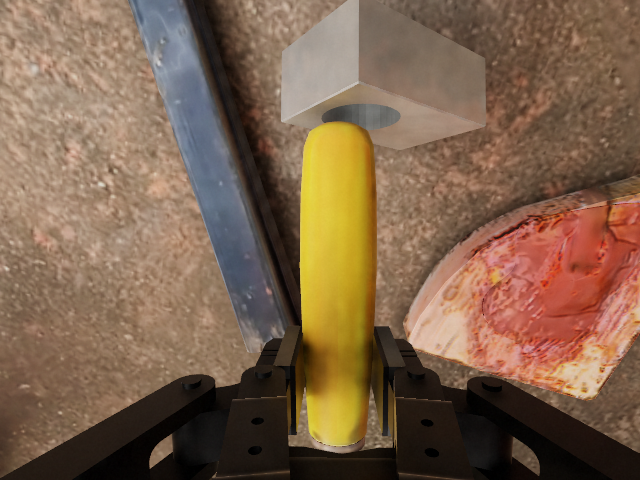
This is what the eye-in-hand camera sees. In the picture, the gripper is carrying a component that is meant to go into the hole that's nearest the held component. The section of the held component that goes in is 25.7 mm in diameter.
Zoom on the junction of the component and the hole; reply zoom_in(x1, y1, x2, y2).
zoom_in(180, 30, 500, 350)
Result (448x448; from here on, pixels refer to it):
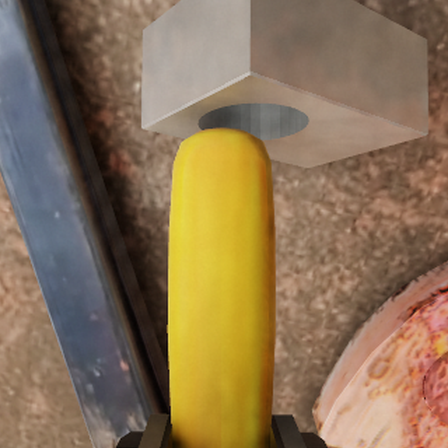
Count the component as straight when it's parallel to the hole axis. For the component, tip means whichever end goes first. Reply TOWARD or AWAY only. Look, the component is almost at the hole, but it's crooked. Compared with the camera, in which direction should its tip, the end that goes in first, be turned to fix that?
AWAY
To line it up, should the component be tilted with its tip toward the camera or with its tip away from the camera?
Tilt it 5° with its tip away from the camera.
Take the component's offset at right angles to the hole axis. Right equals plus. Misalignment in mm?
-8 mm
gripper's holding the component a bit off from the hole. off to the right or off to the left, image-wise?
to the left
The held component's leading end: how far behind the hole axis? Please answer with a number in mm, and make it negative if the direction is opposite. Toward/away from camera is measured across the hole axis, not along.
-3
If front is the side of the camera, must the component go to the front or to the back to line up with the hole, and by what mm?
To the back, 3 mm.
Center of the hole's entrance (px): (253, 123)
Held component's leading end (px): (222, 133)
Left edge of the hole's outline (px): (198, 124)
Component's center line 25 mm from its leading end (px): (221, 232)
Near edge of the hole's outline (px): (254, 103)
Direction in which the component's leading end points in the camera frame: [0.00, -1.00, -0.05]
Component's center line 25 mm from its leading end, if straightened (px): (221, 231)
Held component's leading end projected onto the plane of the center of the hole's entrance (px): (222, 119)
